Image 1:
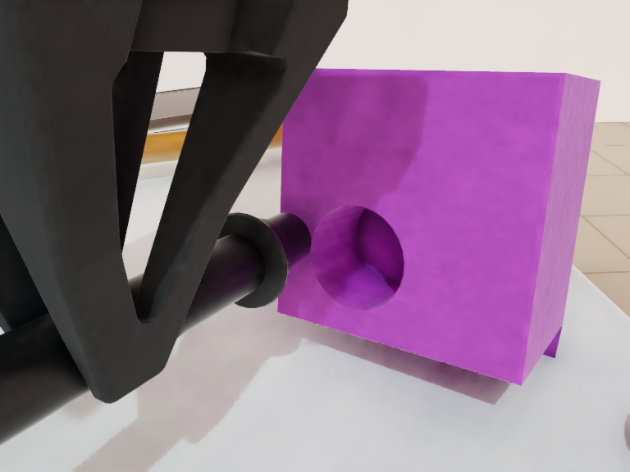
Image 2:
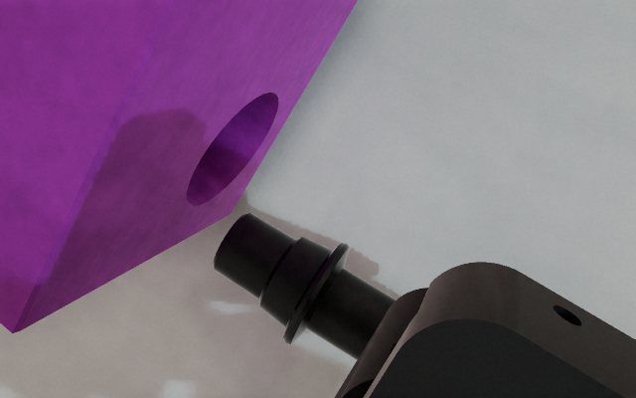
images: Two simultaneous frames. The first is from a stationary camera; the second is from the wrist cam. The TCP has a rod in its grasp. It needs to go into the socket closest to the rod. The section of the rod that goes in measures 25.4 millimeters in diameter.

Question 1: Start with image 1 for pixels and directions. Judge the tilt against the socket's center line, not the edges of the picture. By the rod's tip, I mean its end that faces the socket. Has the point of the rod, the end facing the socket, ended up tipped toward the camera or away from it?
Away from it
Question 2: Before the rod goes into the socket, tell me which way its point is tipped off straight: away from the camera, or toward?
Away
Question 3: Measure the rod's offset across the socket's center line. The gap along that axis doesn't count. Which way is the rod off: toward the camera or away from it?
Away from the camera, 11.0 mm.
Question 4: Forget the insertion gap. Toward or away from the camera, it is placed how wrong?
Too far away from the camera
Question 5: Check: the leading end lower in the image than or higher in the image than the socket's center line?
higher
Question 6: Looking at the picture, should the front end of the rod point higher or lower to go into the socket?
lower
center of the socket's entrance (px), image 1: (354, 258)
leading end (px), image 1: (289, 237)
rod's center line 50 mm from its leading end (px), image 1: (170, 299)
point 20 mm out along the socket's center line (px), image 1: (317, 274)
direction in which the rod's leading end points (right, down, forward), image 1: [0.47, -0.26, 0.84]
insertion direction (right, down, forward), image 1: [0.56, -0.18, 0.81]
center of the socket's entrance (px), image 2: (234, 150)
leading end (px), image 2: (230, 240)
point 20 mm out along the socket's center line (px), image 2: (303, 204)
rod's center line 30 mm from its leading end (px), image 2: (345, 310)
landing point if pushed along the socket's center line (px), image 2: (191, 208)
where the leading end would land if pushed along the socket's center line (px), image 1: (312, 230)
